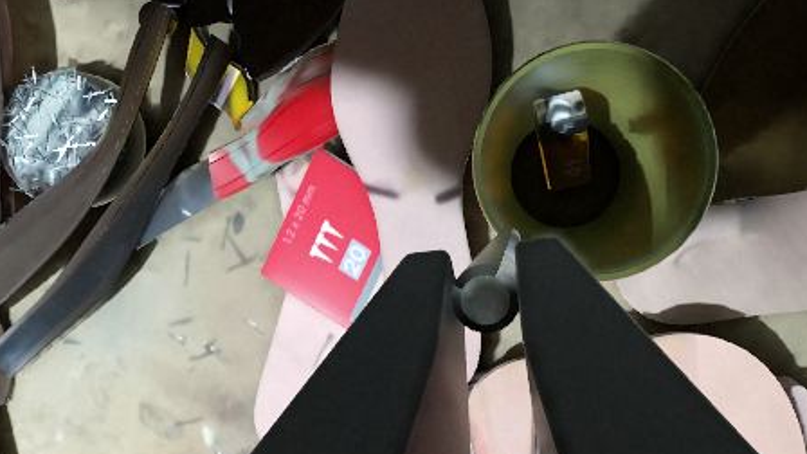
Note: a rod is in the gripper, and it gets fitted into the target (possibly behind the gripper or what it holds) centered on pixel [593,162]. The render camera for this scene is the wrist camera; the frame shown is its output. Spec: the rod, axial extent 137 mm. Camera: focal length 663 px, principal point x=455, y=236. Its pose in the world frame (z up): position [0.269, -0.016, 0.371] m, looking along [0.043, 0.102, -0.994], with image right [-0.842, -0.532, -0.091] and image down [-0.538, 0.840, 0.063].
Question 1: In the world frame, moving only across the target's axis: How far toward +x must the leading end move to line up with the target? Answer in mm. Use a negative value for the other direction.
-10
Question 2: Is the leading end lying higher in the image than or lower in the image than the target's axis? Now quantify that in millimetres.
22 mm lower
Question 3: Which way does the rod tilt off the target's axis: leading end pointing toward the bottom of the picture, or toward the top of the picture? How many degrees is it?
1 deg down
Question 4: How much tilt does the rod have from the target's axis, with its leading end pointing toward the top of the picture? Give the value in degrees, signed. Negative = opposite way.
-1
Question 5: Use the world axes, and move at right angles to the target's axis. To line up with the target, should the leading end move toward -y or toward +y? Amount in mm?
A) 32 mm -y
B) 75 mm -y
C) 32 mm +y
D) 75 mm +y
A
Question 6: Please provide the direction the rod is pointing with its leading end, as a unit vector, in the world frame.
[-0.02, 0.02, -1.00]
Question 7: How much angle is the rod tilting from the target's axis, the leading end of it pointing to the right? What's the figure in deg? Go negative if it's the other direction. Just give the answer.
0
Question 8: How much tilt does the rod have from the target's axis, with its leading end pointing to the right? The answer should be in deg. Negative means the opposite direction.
0
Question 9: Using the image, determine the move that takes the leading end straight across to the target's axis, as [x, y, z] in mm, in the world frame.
[-9.6, -31.9, 0.0]
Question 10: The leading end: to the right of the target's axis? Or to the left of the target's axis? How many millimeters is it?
25 mm left
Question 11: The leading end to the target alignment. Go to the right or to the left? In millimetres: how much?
25 mm right
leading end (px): x=509, y=236
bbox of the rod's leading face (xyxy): [499, 226, 520, 247]
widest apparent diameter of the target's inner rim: 234 px
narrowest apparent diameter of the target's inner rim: 228 px
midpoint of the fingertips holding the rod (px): x=494, y=267
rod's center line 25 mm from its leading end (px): x=508, y=240
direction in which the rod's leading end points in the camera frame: [0.10, -0.04, 0.99]
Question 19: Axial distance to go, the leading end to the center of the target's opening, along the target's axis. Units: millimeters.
Can't tell exactly from nearly end-on: roughly 0 to 17 mm. A look from the side would help.
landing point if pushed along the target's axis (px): x=510, y=234
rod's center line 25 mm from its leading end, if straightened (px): x=508, y=242
